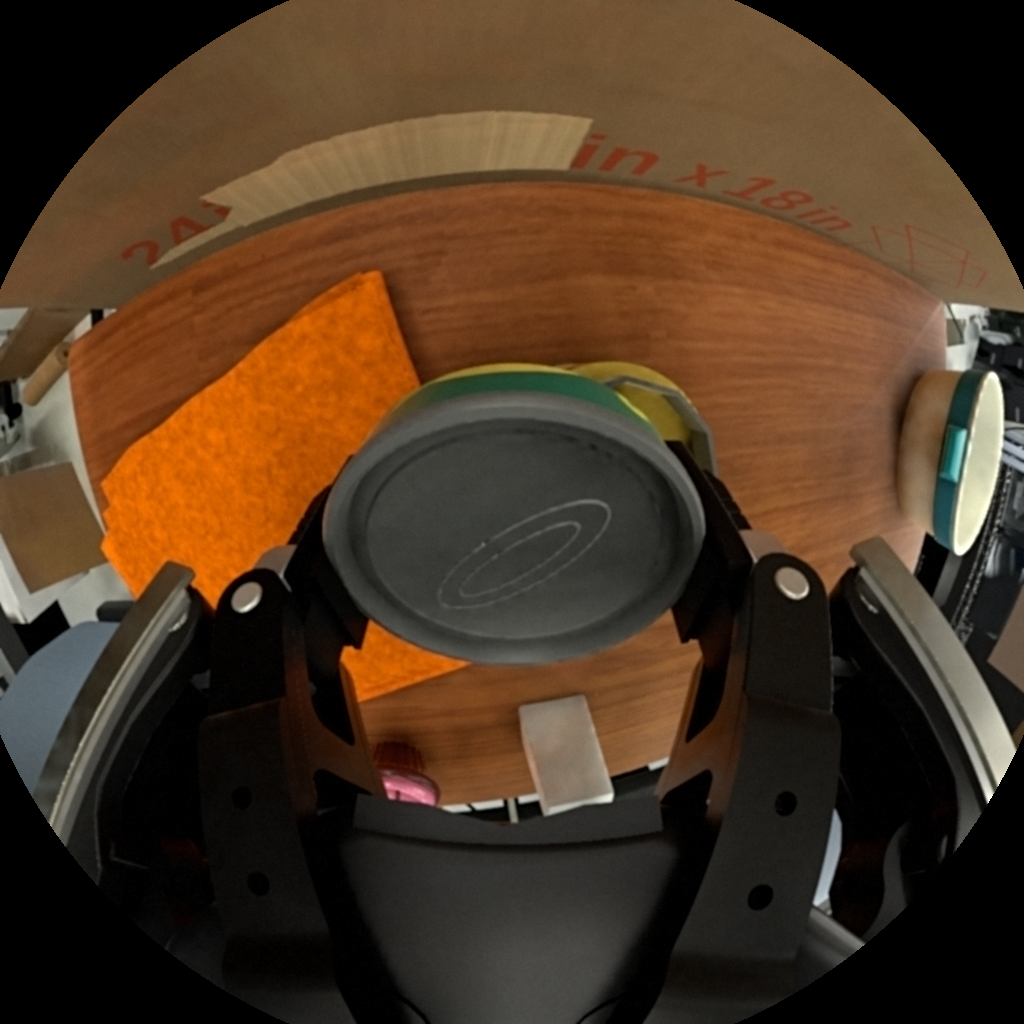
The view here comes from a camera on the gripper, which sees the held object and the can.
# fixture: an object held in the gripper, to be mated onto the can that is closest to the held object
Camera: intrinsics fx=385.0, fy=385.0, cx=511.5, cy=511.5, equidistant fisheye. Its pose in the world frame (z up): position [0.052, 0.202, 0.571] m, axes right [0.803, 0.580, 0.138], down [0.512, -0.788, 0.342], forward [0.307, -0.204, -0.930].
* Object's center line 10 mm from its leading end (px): [513, 564]
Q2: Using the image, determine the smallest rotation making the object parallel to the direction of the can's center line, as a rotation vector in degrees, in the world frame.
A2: [-22, -6, 0]
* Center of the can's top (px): [628, 491]
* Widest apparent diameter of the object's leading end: 324 px
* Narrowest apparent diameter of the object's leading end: 251 px
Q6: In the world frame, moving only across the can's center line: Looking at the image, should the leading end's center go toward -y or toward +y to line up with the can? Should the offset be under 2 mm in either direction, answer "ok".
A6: +y
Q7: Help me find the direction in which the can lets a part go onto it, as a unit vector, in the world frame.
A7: [0.00, 0.00, -1.00]
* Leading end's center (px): [513, 524]
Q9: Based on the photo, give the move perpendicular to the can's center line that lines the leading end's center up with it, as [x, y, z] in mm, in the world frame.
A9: [24.5, 18.3, 0.0]
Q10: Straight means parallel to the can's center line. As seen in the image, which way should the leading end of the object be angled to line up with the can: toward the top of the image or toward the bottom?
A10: bottom
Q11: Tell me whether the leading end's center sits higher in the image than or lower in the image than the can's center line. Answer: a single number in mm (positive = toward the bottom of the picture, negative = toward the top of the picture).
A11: 0.5
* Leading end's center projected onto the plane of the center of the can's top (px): [504, 498]
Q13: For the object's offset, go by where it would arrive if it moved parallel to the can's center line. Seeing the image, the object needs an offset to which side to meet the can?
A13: The right
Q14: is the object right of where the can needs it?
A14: no
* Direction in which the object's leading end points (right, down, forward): [0.00, -0.66, 0.75]
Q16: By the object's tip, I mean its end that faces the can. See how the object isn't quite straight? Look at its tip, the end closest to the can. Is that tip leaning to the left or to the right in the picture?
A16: Right
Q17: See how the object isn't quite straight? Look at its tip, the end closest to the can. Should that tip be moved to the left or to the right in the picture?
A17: Left
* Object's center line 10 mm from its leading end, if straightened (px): [522, 546]
